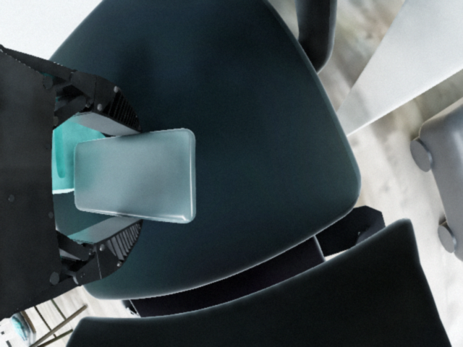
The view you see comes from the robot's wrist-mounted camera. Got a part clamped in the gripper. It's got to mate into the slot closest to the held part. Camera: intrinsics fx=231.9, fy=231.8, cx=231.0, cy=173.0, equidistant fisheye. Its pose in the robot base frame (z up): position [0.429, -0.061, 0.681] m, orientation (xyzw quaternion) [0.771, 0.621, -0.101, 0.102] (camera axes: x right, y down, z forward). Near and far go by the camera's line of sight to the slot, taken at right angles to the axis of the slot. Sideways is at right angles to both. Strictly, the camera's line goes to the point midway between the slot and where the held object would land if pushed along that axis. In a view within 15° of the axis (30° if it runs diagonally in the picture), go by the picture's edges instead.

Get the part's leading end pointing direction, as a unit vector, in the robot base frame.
[-0.20, -0.98, 0.00]
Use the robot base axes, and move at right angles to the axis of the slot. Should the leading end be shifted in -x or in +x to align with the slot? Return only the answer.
-x
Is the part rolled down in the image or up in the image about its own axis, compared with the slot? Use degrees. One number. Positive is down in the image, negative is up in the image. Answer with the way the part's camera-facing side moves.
-1
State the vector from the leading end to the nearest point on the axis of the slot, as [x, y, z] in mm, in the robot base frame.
[-32.7, 0.0, 11.5]
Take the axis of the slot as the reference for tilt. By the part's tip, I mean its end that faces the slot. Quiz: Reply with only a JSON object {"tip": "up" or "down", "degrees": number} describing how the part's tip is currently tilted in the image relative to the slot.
{"tip": "up", "degrees": 11}
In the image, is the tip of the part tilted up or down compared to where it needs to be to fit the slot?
up
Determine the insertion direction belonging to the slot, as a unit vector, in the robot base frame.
[0.00, -1.00, 0.00]
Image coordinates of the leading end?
(75, 176)
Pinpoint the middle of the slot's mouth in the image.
(59, 145)
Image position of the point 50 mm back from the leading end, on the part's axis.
(109, 176)
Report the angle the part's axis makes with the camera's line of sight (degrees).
35°
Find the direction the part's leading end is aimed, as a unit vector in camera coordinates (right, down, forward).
[-0.96, 0.01, 0.28]
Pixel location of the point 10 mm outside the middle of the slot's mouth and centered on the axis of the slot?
(64, 142)
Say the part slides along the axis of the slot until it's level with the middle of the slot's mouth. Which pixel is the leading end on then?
(71, 177)
